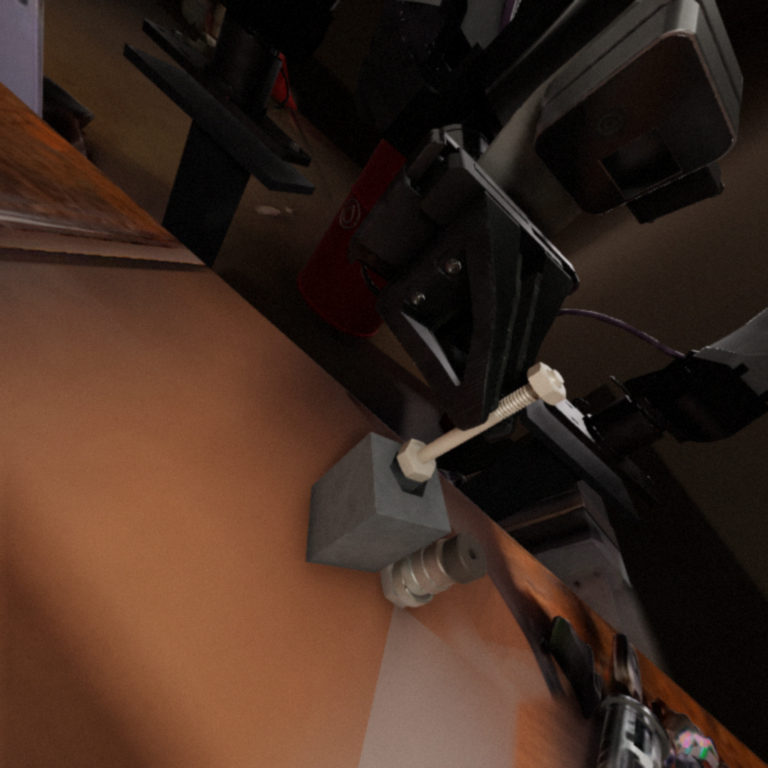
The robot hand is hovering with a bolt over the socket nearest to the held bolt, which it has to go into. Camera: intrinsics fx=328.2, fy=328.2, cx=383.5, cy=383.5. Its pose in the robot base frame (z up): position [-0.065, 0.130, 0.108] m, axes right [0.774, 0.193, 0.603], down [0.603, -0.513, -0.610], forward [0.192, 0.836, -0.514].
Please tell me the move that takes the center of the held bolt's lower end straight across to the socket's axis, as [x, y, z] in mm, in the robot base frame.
[2.2, -1.8, 0.0]
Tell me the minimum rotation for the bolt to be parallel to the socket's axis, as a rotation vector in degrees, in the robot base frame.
[-6, -2, 0]
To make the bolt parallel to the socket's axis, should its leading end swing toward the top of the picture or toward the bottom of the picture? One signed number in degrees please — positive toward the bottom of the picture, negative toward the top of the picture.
5
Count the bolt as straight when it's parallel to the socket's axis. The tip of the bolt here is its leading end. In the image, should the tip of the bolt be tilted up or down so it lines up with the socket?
down
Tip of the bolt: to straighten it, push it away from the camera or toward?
Toward
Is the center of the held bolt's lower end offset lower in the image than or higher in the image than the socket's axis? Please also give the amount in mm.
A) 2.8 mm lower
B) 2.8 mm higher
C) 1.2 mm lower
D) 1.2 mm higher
B
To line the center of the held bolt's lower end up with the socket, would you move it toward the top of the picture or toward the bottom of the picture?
down
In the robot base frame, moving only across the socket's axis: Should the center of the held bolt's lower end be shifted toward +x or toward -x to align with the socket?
+x
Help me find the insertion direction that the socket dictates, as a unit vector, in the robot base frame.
[0.00, 0.00, -1.00]
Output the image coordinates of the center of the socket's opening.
[409, 473]
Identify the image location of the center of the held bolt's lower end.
[411, 463]
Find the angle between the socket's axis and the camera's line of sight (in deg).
52
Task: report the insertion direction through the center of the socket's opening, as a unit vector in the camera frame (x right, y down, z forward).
[-0.60, 0.61, 0.51]
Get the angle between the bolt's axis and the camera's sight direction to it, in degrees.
49
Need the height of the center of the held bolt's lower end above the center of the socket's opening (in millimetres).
3.7
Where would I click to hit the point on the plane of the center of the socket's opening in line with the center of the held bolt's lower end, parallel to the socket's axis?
[405, 467]
